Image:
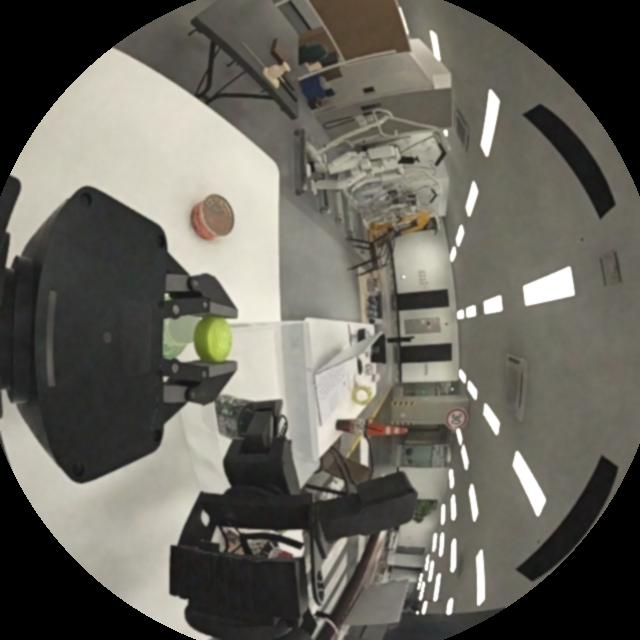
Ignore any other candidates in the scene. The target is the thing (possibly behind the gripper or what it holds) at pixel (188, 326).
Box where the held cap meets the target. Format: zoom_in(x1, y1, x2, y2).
zoom_in(130, 280, 250, 400)
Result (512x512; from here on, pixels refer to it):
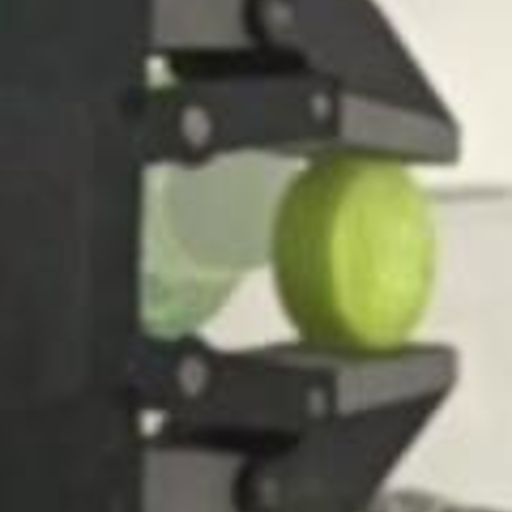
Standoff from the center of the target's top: 26.7 mm
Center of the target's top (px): [250, 196]
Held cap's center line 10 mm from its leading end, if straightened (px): [372, 251]

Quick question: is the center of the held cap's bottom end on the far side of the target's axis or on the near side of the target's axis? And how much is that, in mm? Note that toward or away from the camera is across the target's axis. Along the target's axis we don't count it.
Near side, 2.6 mm

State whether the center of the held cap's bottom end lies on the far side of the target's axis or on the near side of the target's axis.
Near side

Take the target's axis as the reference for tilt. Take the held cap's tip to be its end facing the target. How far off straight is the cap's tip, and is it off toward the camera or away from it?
14°, toward the camera
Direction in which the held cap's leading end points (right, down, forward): [-0.98, 0.02, 0.19]
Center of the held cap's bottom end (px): [332, 252]
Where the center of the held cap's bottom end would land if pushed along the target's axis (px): [242, 255]
